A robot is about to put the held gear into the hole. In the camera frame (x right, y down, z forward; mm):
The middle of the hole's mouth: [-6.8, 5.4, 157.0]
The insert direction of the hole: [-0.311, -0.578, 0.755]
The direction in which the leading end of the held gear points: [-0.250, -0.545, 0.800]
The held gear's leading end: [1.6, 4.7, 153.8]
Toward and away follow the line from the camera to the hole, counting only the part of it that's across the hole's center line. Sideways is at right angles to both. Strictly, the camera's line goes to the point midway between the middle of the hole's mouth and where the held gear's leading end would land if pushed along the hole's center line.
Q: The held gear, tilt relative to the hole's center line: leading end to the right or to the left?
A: right
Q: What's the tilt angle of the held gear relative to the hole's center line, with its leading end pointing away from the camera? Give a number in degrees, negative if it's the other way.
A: 4
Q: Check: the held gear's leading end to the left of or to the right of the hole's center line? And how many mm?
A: 8 mm right
